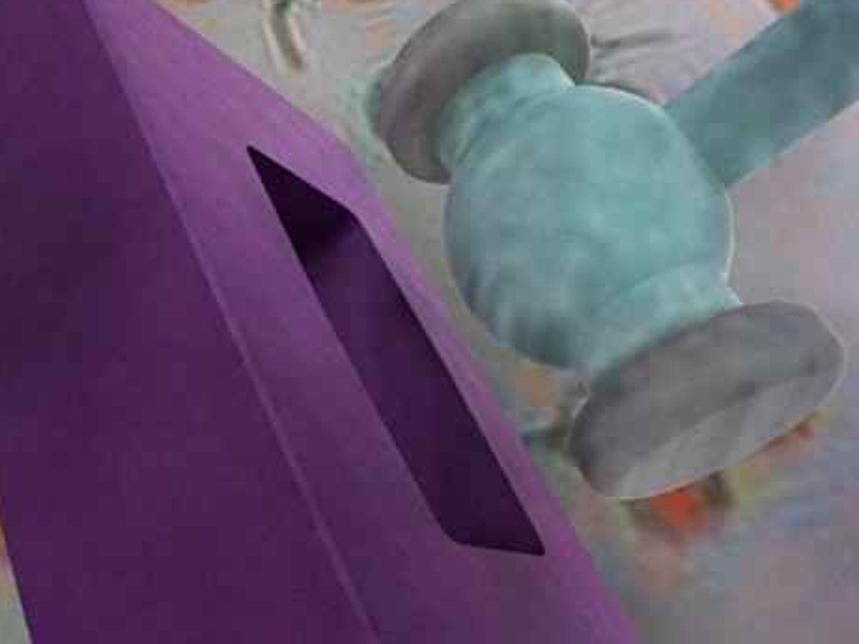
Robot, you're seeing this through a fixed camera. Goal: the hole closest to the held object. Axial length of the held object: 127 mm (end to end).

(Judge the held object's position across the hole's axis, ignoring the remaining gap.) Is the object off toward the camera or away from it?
away
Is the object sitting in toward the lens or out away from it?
out
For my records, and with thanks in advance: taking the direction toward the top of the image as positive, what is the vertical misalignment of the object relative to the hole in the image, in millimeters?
-3.4 mm
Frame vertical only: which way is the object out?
Toward the bottom
